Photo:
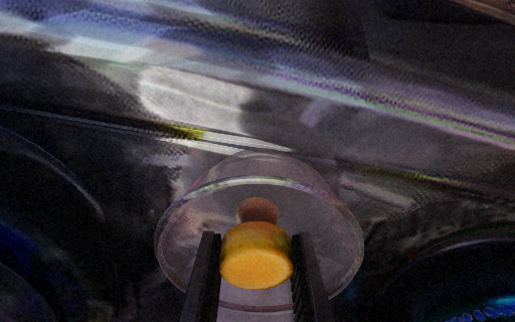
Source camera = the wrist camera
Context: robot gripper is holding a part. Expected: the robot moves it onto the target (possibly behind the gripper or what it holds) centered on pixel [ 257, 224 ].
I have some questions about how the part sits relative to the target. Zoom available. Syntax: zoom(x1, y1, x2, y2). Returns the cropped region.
zoom(200, 170, 310, 280)
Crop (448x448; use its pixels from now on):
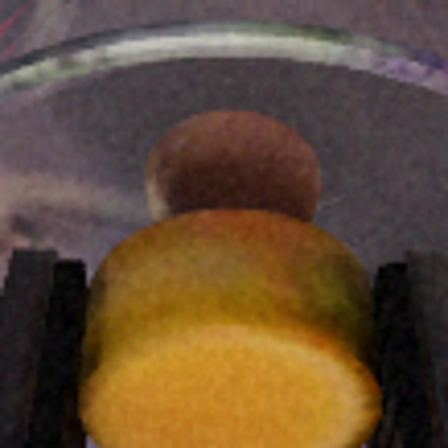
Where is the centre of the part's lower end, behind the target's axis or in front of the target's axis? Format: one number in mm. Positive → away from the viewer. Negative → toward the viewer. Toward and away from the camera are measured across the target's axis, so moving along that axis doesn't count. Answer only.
-6.9
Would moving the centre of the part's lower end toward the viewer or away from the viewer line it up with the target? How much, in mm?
6.9 mm away
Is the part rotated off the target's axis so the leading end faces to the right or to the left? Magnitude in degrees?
0°
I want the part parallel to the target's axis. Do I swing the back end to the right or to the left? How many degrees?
0°
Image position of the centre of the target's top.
(233, 224)
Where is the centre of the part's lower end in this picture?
(230, 296)
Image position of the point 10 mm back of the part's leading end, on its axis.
(228, 377)
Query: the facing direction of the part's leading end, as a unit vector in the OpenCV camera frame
[0.02, -0.58, 0.82]
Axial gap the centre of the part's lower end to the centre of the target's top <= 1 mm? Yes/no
no
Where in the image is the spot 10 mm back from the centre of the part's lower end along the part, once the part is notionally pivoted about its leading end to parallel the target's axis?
(227, 374)
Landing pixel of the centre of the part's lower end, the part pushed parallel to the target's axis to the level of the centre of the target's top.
(233, 186)
